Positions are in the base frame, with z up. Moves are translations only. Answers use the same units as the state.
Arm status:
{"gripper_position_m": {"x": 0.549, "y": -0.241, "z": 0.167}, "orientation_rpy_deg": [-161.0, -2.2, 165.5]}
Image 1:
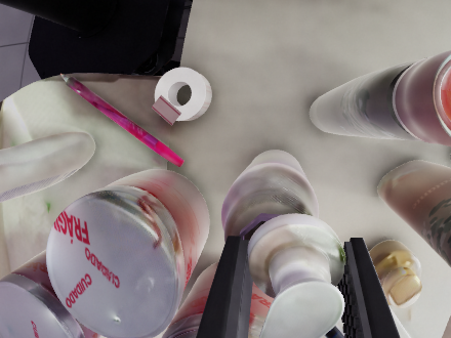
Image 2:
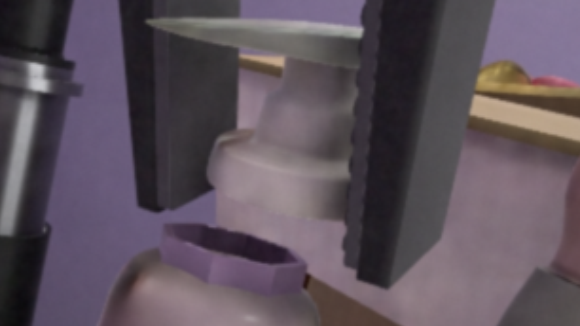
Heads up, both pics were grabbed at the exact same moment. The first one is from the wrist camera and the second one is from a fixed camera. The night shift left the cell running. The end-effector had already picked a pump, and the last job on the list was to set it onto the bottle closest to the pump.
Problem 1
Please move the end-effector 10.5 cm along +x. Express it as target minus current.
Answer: {"x": 0.105, "y": 0.000, "z": 0.000}
